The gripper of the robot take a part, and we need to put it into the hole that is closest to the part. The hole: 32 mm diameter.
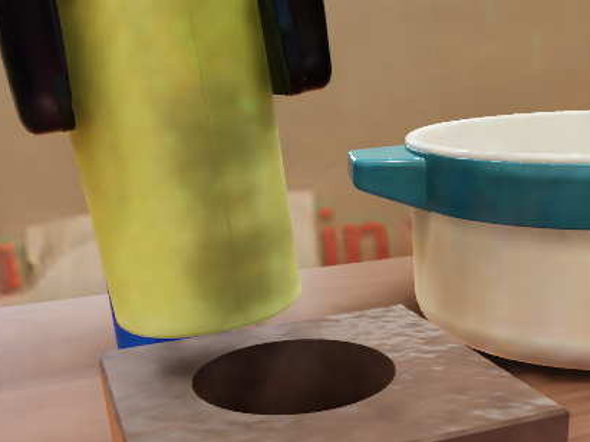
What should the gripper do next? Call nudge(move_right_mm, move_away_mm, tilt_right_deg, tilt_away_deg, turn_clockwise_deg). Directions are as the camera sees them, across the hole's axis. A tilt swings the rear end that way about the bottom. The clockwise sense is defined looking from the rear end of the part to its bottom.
nudge(12.2, -9.7, 4, 1, 0)
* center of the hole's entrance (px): (294, 372)
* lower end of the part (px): (210, 305)
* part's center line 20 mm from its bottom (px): (185, 180)
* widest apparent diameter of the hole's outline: 204 px
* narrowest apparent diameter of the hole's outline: 75 px
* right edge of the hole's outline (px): (394, 363)
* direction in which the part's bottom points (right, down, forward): [0.12, 0.89, 0.44]
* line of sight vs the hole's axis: 68.6 degrees
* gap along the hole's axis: 9.2 mm
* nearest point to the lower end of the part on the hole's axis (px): (289, 316)
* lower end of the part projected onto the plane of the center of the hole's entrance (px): (216, 358)
